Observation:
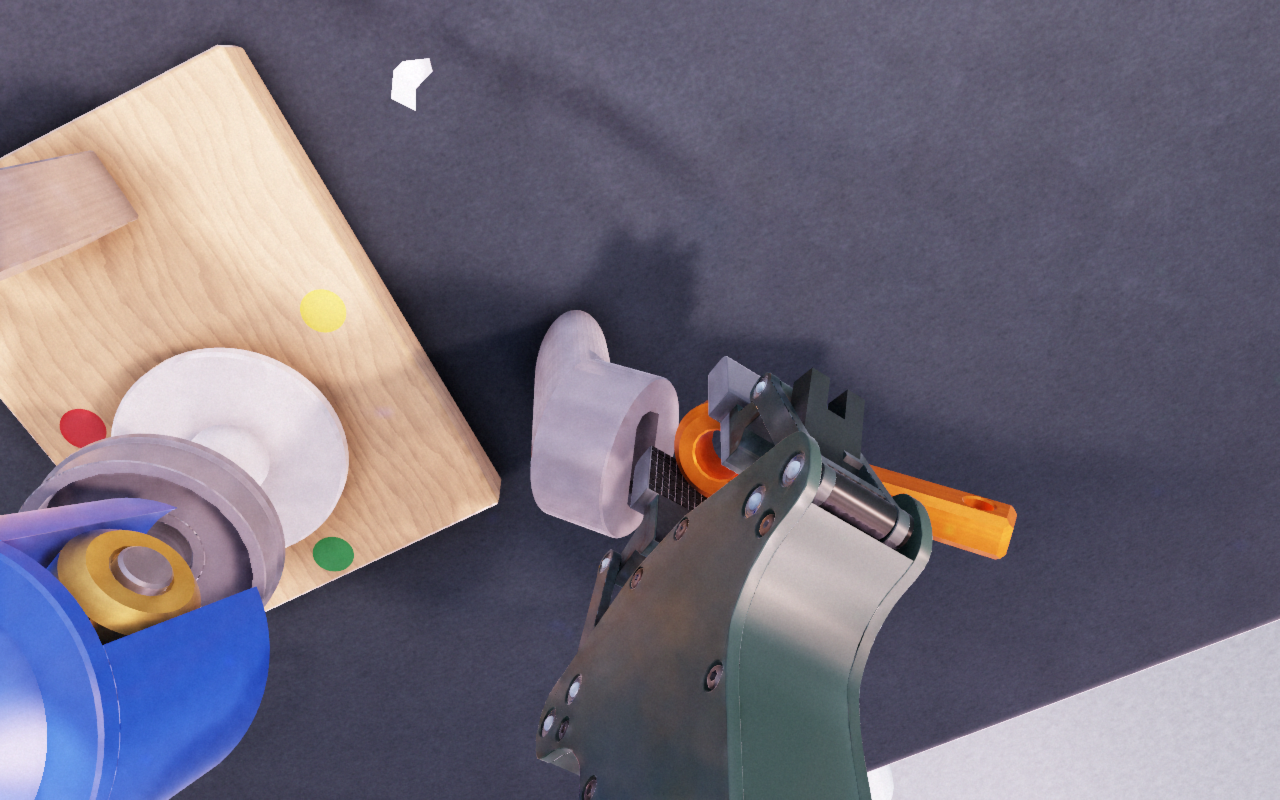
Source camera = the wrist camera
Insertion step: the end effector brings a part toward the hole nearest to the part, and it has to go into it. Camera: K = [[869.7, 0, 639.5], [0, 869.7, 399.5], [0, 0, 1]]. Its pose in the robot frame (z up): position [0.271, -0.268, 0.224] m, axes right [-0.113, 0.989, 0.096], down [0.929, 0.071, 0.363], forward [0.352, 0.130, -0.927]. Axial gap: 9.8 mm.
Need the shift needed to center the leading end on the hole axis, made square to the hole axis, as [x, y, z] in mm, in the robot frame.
[9.9, 0.3, -0.4]
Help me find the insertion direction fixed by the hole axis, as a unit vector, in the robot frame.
[0.00, -0.84, -0.54]
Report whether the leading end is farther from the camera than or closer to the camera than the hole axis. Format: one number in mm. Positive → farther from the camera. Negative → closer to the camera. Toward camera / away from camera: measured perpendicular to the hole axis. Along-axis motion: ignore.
-5
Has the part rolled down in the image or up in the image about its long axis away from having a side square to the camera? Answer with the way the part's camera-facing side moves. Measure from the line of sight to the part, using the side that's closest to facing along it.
down
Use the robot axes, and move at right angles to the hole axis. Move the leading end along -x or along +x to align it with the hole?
+x
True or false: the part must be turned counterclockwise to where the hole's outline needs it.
True
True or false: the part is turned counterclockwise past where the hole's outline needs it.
False
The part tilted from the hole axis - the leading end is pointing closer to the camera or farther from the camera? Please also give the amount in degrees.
farther, 0.9°
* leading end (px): (680, 434)
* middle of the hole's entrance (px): (643, 458)
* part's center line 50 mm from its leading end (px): (872, 492)
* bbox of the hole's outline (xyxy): [627, 407, 658, 508]
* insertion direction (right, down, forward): [-0.88, -0.26, 0.39]
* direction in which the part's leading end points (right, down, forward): [-0.88, -0.25, 0.41]
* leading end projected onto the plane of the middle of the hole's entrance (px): (646, 424)
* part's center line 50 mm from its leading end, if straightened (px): (872, 492)
